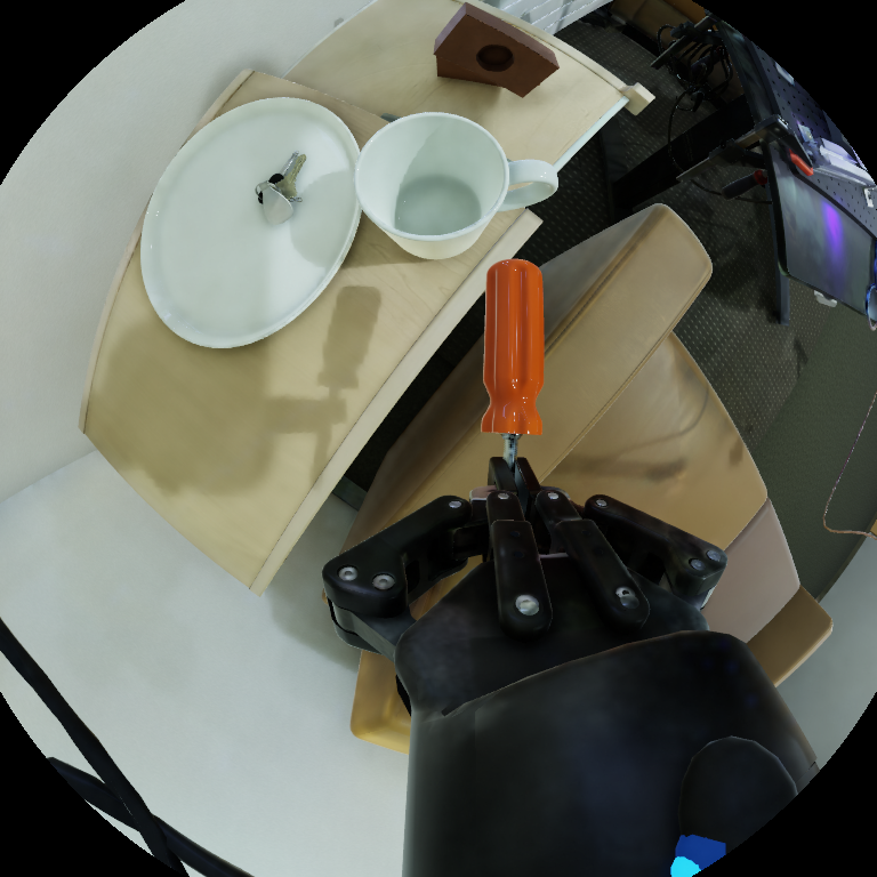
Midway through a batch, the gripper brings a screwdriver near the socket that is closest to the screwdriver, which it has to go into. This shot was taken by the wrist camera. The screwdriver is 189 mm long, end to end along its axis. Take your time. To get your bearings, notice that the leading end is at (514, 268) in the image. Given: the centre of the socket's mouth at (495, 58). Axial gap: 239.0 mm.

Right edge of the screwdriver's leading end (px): (538, 268)
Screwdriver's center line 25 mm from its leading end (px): (514, 312)
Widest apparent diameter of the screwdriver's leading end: 49 px
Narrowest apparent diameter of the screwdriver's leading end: 22 px
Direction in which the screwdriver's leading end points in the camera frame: [0.05, -1.00, -0.02]
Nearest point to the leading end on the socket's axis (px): (509, 275)
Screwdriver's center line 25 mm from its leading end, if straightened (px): (514, 312)
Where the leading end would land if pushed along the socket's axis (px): (497, 50)
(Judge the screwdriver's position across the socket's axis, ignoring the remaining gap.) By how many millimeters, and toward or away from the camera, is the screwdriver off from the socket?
9.2 mm toward the camera.
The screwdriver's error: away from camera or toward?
Toward the camera.
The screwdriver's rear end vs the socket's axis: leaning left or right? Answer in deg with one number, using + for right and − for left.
-0.3
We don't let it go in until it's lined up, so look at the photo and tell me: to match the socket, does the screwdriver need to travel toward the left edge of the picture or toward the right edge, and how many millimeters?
Toward the left edge, 2.5 mm
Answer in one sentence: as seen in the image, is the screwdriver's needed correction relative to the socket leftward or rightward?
Its needed correction is leftward.
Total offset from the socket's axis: 9.5 mm
